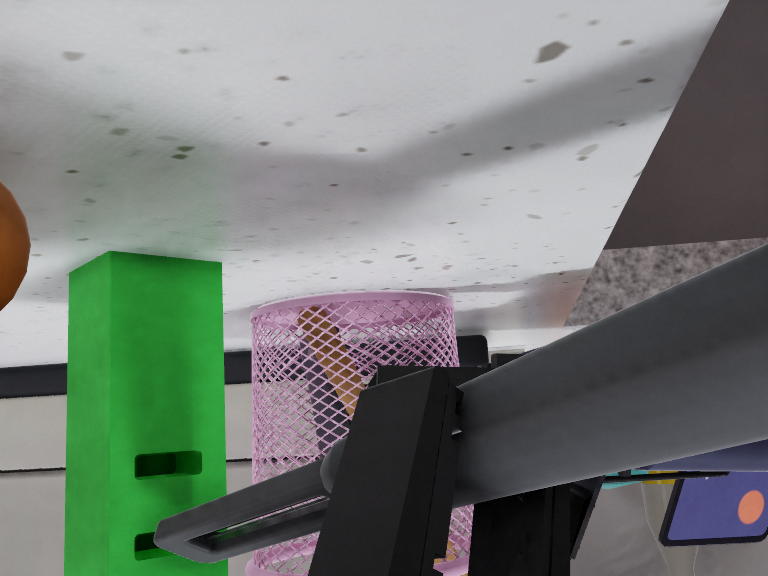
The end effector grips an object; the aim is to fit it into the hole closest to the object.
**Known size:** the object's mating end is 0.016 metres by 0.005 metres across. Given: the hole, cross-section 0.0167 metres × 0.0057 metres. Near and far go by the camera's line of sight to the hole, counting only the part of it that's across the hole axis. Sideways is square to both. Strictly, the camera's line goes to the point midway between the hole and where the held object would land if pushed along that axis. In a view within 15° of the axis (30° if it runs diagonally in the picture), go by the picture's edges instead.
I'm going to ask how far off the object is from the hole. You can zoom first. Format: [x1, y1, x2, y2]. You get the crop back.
[40, 316, 300, 576]
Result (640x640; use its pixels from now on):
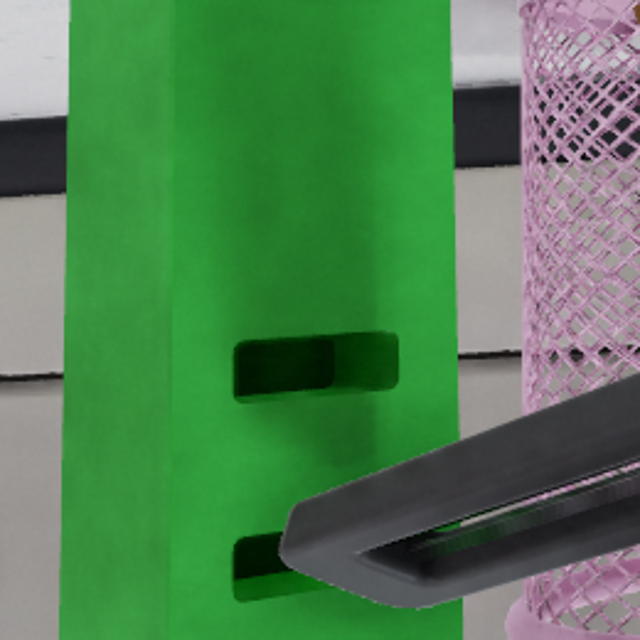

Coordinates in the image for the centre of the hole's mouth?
(319, 557)

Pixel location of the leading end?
(341, 562)

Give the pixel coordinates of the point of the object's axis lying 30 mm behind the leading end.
(543, 494)

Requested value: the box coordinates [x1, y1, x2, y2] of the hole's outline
[232, 514, 402, 604]

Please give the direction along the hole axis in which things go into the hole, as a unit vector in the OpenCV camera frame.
[-0.65, 0.17, 0.74]

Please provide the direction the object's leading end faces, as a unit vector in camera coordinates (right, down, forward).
[-0.71, 0.39, 0.59]

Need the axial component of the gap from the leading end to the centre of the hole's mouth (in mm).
5 mm

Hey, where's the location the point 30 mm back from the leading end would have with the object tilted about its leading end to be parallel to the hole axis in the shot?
(511, 593)

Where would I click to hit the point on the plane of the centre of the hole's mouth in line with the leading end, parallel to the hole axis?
(318, 558)

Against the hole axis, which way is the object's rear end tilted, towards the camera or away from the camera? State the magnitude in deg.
away, 3 deg

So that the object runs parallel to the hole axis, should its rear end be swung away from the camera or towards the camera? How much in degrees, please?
towards, 3 deg

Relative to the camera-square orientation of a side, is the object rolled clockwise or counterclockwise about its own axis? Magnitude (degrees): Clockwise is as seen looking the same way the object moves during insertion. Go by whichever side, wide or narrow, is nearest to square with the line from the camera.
clockwise, 34 deg

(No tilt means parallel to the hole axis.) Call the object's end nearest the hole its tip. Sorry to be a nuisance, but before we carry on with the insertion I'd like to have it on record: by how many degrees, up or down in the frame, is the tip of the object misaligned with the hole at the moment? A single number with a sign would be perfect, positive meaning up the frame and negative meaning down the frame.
-15°

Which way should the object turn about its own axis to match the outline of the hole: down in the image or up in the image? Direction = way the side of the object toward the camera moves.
down

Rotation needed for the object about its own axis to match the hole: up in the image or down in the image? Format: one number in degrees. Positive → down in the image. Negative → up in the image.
+26
